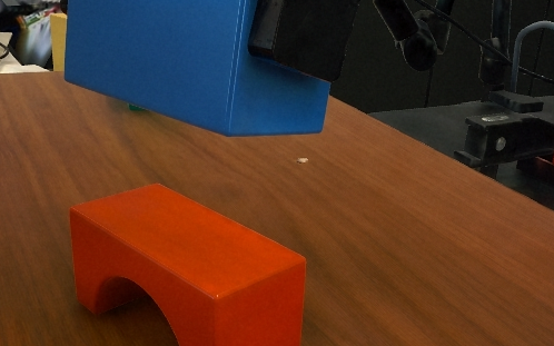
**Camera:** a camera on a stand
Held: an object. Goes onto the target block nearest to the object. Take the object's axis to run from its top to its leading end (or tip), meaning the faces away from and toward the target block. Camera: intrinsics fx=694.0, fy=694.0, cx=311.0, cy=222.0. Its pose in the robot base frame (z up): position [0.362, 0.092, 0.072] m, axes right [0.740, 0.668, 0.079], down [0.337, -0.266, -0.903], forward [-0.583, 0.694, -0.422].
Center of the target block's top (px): (182, 230)
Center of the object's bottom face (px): (186, 106)
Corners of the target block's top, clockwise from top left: (66, 206), (157, 181), (309, 256), (217, 297)
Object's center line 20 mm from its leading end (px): (195, 15)
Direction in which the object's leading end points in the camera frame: [-0.15, 0.95, 0.29]
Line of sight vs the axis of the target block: 64 deg
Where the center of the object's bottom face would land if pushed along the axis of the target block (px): (185, 237)
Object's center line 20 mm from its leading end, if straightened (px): (186, 16)

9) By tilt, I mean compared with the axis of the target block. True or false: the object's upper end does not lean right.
false

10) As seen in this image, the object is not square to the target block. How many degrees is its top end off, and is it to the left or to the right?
5 degrees, to the right

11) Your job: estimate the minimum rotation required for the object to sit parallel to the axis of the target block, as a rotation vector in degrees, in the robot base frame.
[9, 2, 0]

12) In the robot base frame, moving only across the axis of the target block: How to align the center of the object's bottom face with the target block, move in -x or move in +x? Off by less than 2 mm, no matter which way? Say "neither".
-x

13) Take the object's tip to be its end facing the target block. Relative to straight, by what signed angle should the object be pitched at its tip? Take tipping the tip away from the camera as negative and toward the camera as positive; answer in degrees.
-7°

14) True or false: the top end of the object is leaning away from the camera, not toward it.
True

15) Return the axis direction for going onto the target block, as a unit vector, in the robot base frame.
[0.00, 0.00, -1.00]

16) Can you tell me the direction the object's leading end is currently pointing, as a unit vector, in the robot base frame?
[0.04, -0.15, -0.99]

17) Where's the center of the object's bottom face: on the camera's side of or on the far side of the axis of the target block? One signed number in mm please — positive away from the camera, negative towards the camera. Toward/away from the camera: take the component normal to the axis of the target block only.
-3.9

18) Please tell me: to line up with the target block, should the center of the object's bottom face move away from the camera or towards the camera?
Away
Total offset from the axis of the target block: 4.0 mm
